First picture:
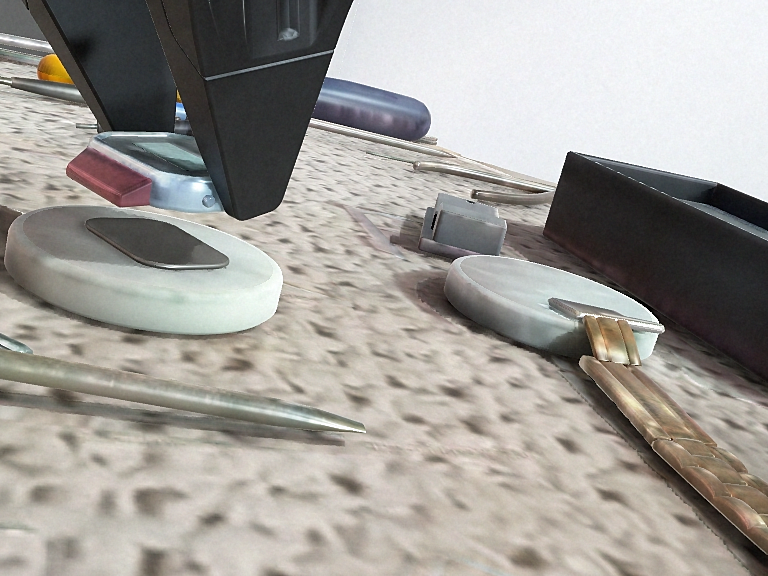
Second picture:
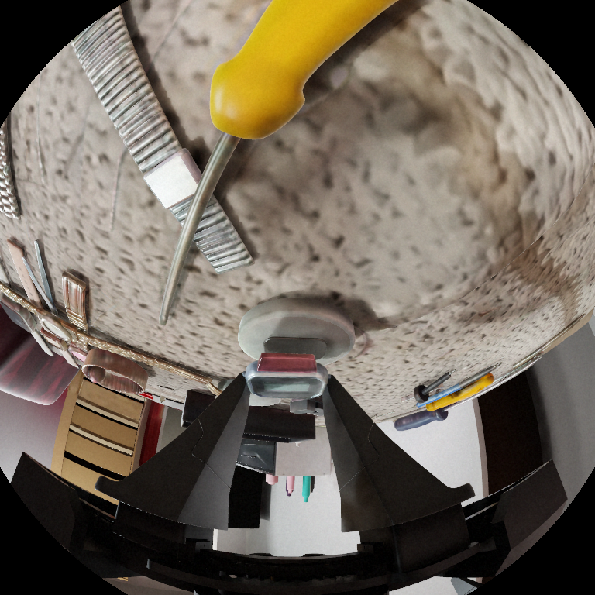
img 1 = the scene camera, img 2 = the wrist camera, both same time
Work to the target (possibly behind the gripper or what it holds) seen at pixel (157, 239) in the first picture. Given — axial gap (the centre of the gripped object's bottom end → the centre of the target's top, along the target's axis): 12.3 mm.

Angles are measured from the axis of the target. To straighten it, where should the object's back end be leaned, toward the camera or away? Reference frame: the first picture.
It should be leaned away from the camera.
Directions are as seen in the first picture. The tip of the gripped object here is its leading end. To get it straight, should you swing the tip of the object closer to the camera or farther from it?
closer
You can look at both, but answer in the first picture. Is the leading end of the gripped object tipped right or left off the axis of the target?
Right
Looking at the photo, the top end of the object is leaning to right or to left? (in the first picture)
left
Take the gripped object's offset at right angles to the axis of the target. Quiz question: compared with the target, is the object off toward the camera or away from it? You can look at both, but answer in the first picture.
Toward it
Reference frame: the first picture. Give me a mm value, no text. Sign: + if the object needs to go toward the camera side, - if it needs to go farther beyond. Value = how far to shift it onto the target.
-3.3
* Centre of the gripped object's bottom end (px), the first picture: [175, 188]
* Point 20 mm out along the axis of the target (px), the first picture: [175, 147]
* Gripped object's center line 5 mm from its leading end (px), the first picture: [178, 165]
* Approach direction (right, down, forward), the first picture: [-0.25, 0.93, 0.27]
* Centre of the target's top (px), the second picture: [295, 350]
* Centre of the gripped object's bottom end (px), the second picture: [286, 373]
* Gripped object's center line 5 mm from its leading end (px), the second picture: [286, 383]
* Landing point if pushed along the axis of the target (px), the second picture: [287, 349]
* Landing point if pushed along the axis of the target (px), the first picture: [164, 245]
